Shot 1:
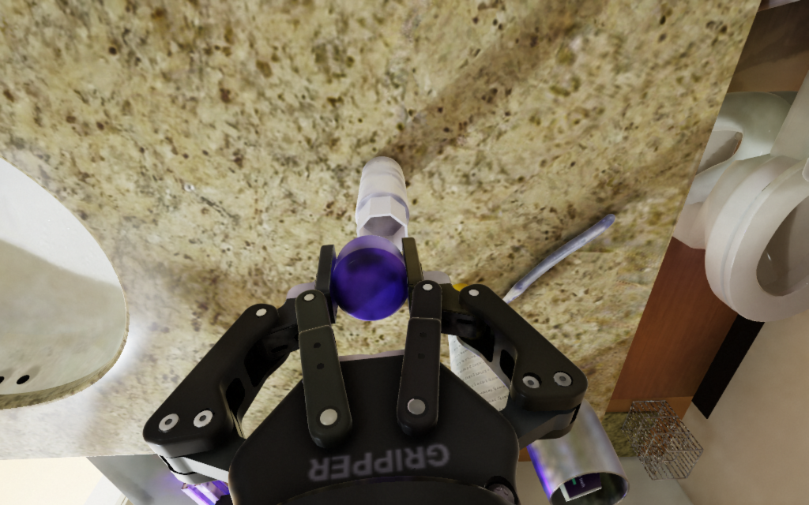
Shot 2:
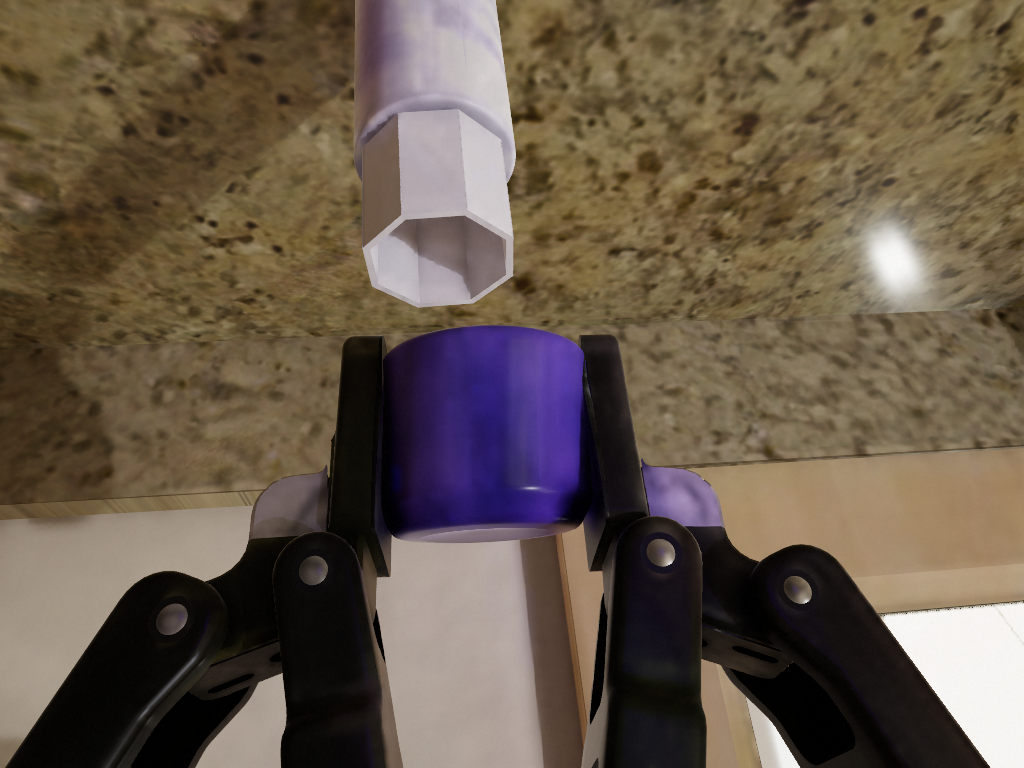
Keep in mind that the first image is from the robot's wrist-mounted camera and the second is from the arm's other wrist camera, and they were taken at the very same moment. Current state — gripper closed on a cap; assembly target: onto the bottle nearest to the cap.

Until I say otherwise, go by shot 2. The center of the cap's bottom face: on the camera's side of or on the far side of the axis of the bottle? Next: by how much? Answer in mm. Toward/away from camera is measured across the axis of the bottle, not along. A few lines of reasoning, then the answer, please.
Shot 2: leading end at [483, 357], bottle at [440, 263]
Shot 1: leading end at [370, 267], bottle at [382, 237]
Let g be the gap along the axis, d the offset away from shot 2's camera, and s the offset to the right in shot 2
s ≈ 6.7 mm
In shot 2 it looks 17.2 mm out along the axis: 0.78 g + 0.63 d - 0.02 s = 17.2
In shot 1 it looks 16.2 mm out along the axis: 0.46 g - 0.88 d + 0.1 s = 16.2
Solving: g = 25.6 mm, d = -4.2 mm
Answer: camera's side, 4.2 mm
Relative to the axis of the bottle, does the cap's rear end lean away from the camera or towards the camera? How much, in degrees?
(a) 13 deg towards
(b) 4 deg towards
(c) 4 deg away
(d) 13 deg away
d
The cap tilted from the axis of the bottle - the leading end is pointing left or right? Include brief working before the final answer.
Leading end at [483, 357]
30 mm back along its center line: [490, 526]
If it were straight, that would be at [498, 516]
The difference has a component of 7.4 px left
At about 6.09 px/mm, that's 7.4 / 6.09 = 1.2 mm
Its rear end leans asin(1.2 / 30) = 2° that way, so its leading end points right
Answer: right
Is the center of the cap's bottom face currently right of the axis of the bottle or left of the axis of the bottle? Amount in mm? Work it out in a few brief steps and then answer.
Leading end at [483, 357], bottle at [440, 263]
Gap along the axis ≈ 25.8 mm
Pushed straight on, it lands at [473, 246]
Its miss has a component of 33.7 px right
Scale that way ≈ 5.06 px/mm
Offset = 33.7 / 5.06 = 6.7 mm
Answer: right, 6.7 mm
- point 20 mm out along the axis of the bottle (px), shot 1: [382, 253]
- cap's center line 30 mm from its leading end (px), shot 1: [369, 288]
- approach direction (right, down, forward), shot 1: [-0.04, -0.49, 0.87]
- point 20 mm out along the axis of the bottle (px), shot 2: [446, 346]
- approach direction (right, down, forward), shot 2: [-0.10, -0.86, 0.49]
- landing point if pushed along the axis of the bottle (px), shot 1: [372, 244]
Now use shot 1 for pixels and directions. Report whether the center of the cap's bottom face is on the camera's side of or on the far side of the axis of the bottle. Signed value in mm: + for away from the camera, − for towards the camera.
5.2
